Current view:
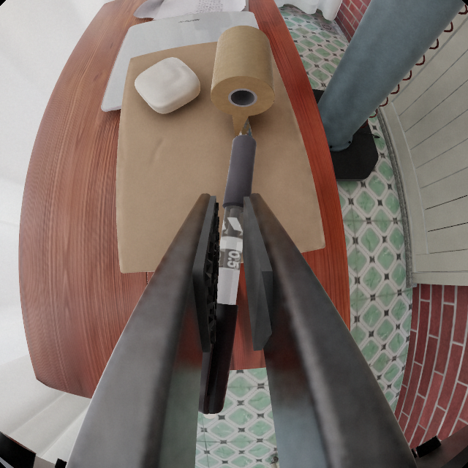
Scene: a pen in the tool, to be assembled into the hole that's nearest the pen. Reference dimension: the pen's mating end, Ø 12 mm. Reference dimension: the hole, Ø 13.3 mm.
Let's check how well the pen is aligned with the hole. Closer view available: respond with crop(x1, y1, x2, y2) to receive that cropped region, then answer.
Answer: crop(180, 80, 300, 200)
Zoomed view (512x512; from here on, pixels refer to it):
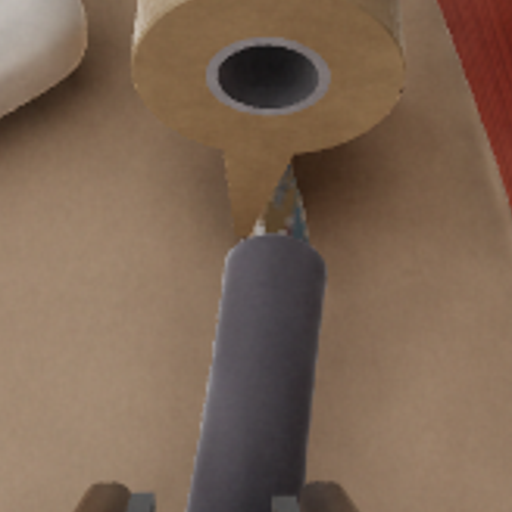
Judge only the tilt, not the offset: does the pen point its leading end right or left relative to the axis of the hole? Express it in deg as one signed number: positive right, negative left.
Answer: +5
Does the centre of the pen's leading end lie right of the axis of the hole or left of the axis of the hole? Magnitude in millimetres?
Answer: Right, 2.9 mm
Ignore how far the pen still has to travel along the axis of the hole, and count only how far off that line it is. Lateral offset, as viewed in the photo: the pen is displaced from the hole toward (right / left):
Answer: Right
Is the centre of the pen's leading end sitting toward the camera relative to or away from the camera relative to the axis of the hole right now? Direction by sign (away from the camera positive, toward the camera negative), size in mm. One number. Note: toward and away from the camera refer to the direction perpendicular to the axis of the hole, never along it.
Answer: +1.8
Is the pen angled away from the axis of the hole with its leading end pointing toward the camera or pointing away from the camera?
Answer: Away
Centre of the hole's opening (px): (268, 78)
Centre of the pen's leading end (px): (290, 165)
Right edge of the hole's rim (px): (319, 79)
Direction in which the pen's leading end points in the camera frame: [0.12, -0.96, 0.24]
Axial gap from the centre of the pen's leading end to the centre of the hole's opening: 13.9 mm
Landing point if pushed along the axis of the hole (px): (290, 87)
